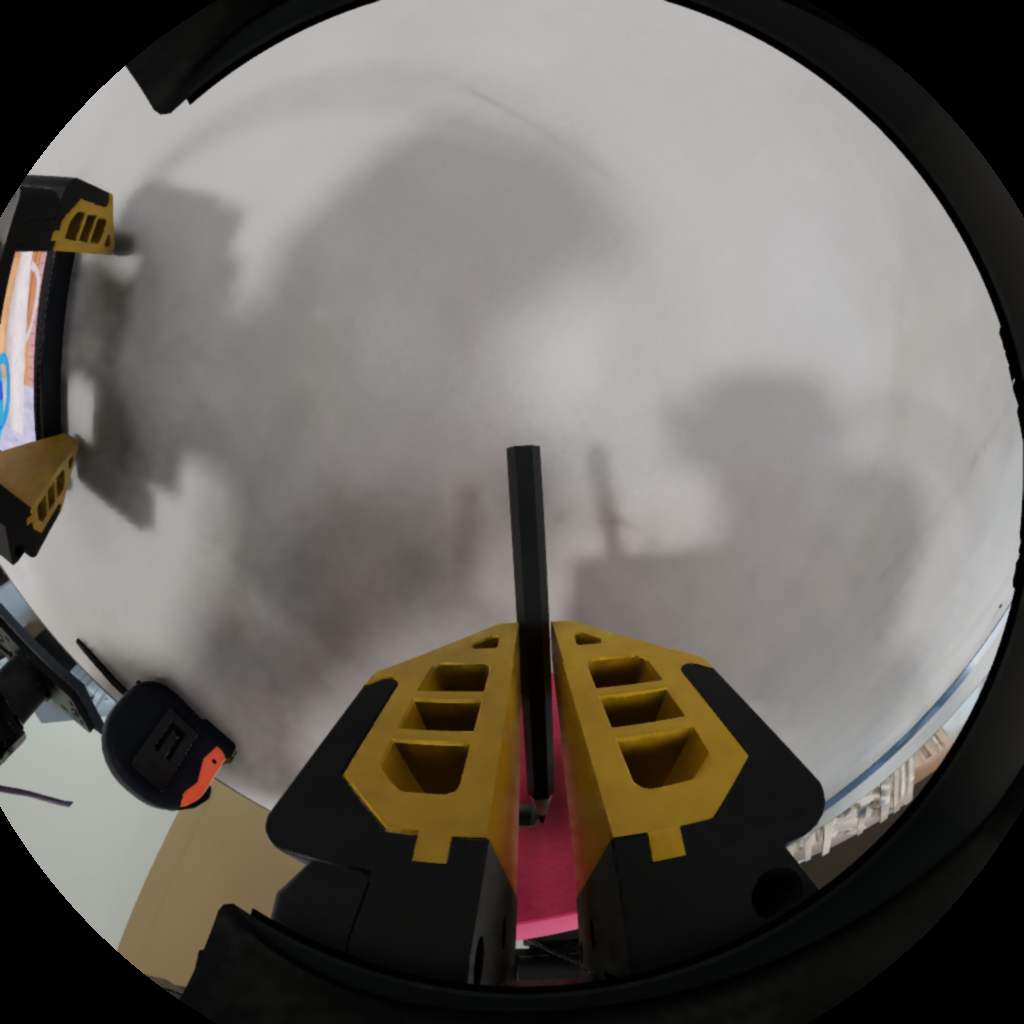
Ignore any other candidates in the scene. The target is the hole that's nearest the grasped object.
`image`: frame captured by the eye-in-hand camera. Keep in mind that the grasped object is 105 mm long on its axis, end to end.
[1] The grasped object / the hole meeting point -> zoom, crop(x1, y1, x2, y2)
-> crop(450, 770, 580, 900)
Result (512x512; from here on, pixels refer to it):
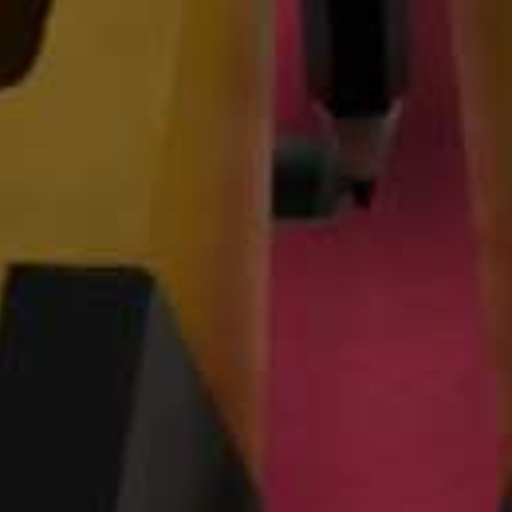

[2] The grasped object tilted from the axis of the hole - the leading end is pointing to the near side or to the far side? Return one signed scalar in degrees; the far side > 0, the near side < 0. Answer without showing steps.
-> -18

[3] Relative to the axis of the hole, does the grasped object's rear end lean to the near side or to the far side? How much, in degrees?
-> 18° to the far side

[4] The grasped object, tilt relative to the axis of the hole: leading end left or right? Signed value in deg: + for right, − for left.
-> 8

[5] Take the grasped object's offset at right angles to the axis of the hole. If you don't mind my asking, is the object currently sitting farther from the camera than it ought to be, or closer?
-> closer

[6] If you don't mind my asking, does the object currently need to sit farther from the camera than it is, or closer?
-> farther
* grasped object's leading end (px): (362, 205)
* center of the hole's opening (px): (301, 178)
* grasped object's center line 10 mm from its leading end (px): (359, 116)
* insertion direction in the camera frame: [-0.03, 0.93, 0.38]
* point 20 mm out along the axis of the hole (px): (315, 68)
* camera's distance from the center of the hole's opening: 14.1 cm
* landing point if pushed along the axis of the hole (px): (353, 246)
